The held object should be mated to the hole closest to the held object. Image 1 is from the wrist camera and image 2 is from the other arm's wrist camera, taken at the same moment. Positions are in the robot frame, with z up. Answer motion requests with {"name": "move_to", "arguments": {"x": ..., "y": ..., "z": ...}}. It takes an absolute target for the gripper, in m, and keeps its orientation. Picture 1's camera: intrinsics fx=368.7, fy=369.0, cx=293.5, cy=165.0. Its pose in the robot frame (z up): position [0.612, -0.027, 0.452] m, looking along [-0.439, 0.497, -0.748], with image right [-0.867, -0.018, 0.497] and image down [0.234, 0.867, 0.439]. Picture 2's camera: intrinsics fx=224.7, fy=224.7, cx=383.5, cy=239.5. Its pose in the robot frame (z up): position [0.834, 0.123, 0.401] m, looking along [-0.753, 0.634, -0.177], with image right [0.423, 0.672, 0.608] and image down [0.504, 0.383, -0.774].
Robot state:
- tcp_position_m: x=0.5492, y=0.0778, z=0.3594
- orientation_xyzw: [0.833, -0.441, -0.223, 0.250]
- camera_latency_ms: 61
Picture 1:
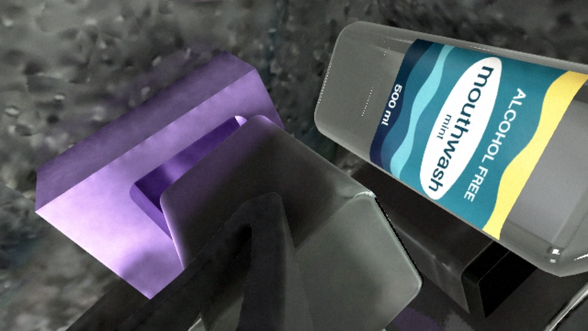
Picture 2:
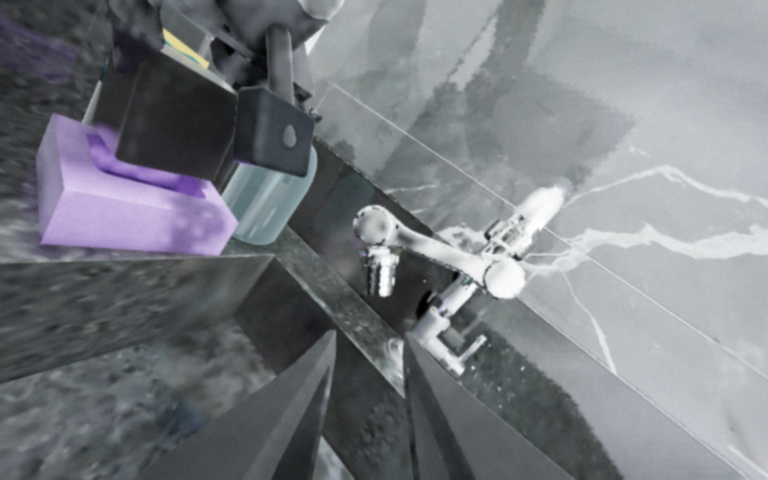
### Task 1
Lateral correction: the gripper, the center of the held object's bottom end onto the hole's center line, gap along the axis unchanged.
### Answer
{"name": "move_to", "arguments": {"x": 0.5615, "y": 0.0792, "z": 0.3594}}
